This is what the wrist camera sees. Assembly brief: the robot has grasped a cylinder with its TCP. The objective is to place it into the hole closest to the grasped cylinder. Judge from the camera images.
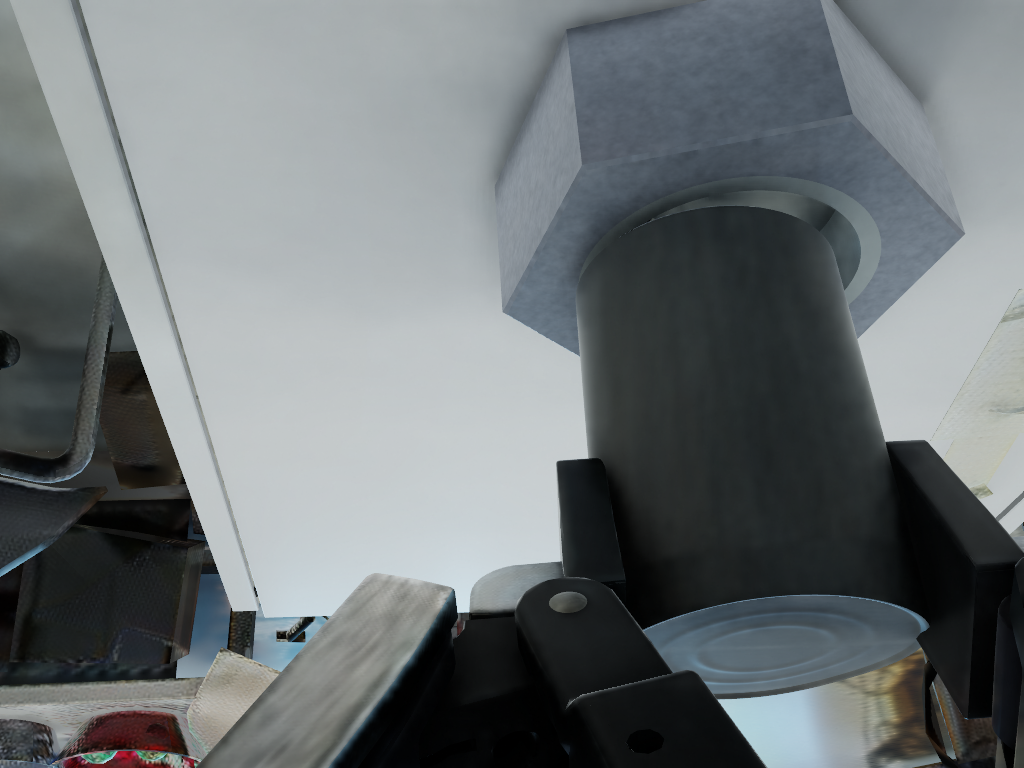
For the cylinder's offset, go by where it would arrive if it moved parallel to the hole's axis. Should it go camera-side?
No.

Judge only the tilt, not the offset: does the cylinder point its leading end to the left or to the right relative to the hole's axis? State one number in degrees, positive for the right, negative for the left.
0

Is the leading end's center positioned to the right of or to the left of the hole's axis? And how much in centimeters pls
0.41 cm left

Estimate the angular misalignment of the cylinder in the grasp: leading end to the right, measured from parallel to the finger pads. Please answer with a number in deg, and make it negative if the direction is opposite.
-1

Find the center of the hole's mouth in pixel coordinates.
[727, 277]

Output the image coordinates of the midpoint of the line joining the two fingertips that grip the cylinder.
[736, 497]

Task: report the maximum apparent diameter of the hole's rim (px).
266

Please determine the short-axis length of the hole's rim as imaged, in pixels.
151

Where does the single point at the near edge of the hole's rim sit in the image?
[713, 195]

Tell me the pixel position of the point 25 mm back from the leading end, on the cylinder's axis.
[726, 417]

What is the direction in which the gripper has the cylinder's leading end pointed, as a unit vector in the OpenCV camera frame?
[-0.05, -0.85, 0.52]

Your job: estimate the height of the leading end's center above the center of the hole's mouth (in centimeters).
0.40

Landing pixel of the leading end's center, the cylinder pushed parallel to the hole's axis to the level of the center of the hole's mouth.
[700, 266]
